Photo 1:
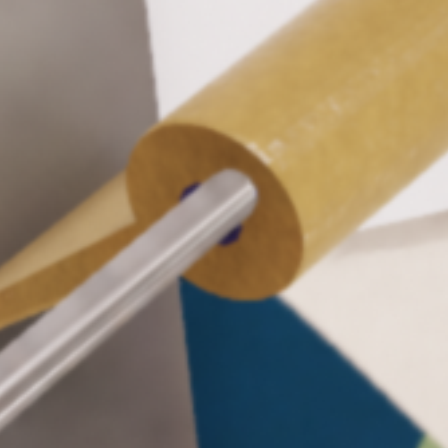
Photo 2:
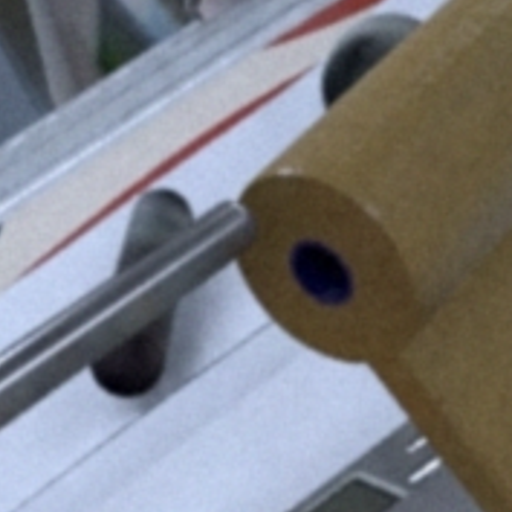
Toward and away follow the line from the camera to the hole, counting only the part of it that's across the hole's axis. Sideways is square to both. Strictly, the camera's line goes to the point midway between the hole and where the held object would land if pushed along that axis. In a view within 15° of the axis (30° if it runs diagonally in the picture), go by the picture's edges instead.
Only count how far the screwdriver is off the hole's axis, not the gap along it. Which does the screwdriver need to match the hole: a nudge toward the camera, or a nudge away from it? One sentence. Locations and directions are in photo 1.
It needs a nudge away from the camera.
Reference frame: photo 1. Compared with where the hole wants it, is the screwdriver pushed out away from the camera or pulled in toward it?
Pulled in
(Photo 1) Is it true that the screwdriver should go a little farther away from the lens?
Yes
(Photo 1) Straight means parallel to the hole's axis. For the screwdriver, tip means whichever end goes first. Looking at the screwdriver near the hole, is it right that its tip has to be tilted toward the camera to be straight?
Yes
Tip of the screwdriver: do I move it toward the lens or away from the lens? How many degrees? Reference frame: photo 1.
Toward the lens, 6°
